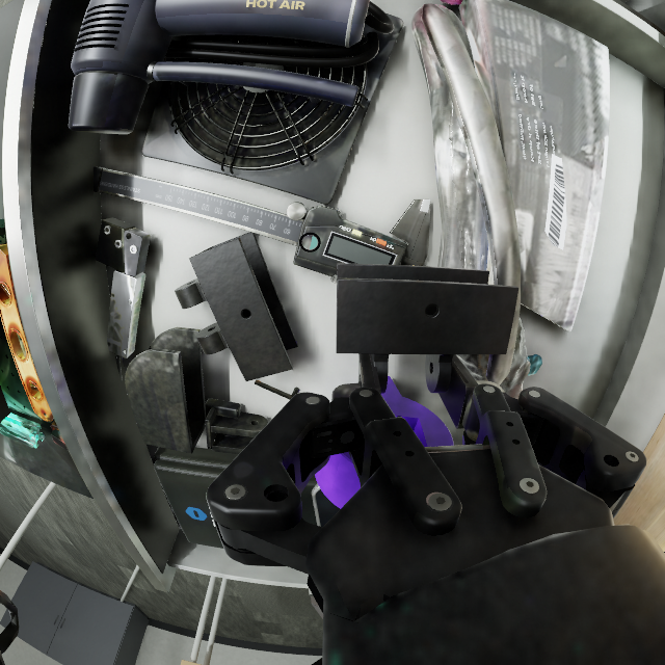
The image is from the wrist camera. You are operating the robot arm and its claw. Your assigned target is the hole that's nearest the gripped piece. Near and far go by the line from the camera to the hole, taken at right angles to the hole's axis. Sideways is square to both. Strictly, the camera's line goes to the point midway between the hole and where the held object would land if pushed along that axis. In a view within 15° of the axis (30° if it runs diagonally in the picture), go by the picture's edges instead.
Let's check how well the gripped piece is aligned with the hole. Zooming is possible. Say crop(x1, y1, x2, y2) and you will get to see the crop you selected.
crop(290, 220, 540, 470)
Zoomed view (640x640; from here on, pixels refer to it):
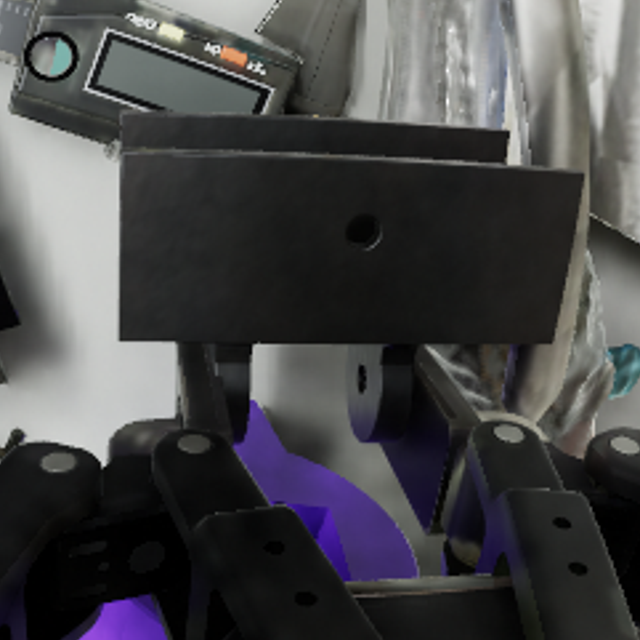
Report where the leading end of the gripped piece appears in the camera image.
(295, 434)
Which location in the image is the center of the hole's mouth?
(259, 535)
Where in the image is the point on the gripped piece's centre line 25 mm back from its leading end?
(310, 315)
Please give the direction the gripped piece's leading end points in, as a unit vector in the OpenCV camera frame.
[-0.02, 0.93, 0.38]
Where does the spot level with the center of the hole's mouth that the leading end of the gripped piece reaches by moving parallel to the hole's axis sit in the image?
(256, 546)
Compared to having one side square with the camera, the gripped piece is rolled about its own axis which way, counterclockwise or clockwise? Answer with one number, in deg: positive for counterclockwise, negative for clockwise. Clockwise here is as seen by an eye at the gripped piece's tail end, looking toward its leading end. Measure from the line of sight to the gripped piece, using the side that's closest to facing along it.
14
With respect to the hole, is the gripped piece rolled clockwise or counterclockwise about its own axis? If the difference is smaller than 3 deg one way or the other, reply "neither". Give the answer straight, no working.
neither
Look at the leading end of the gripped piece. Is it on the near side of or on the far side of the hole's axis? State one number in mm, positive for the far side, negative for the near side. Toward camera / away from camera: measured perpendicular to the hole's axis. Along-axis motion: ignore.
-4
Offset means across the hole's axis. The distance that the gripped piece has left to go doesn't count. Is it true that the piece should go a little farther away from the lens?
Yes
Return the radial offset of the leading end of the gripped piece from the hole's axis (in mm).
4
